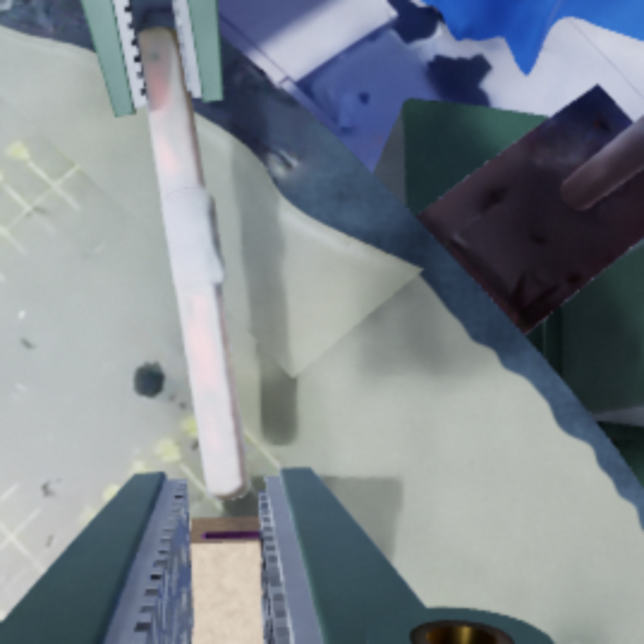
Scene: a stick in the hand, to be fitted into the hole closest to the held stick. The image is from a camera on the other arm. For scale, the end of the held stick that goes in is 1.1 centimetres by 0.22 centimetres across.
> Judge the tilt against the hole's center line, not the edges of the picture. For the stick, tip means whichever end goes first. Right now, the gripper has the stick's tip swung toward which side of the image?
Right

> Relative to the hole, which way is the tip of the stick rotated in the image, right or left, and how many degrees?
Right, 6 degrees

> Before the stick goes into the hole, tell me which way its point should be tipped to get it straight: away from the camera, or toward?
Away

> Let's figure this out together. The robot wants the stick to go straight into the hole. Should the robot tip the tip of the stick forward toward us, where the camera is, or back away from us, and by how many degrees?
Back away from us, 9 degrees.

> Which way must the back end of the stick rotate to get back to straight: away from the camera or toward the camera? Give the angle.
Toward the camera, 9°
